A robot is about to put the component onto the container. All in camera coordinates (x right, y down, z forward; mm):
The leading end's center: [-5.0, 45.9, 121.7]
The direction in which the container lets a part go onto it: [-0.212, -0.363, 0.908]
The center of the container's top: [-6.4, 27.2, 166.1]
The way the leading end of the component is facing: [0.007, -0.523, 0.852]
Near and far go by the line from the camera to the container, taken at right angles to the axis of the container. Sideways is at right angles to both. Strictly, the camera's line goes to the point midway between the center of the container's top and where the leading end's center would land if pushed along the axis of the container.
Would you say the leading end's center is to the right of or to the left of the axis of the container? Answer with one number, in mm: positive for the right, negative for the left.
-9
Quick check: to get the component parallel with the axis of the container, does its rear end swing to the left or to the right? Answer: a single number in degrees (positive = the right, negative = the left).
14
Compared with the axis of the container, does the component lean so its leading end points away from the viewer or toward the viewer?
toward
